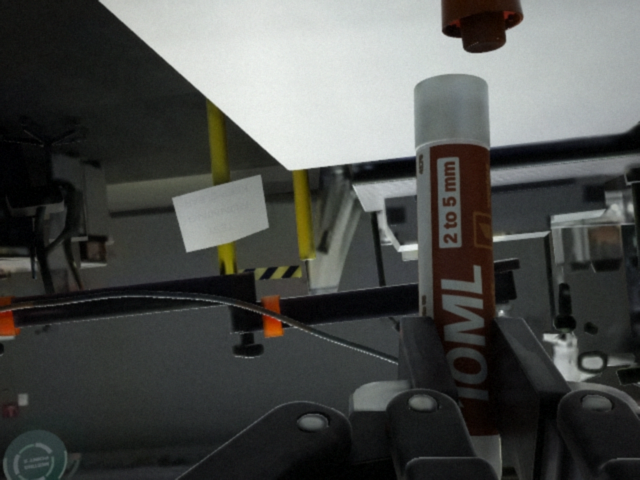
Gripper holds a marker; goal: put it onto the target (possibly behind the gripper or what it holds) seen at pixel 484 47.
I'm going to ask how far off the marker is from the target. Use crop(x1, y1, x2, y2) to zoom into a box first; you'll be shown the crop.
crop(290, 20, 580, 310)
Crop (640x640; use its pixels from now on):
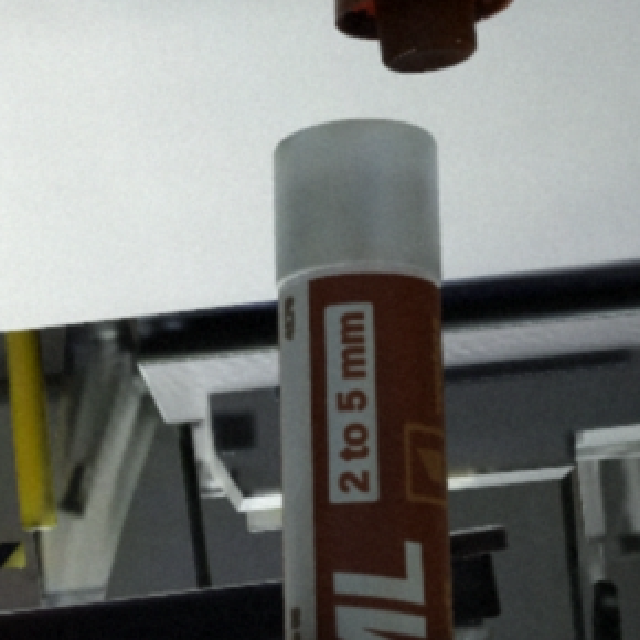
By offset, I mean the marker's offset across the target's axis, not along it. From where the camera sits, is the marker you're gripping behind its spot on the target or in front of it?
Behind
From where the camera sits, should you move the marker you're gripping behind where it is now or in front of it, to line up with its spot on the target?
In front
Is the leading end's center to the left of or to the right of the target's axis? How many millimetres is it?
9.0 mm left
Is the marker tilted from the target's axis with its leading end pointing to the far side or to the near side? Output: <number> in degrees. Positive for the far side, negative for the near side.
9
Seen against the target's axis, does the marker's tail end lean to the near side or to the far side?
Near side
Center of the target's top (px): (430, 60)
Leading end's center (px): (354, 149)
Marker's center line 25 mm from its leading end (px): (360, 370)
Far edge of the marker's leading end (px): (358, 178)
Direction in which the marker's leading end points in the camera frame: [0.01, -0.98, 0.18]
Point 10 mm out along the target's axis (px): (440, 152)
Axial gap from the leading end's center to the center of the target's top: 7.4 mm
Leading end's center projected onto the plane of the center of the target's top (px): (347, 83)
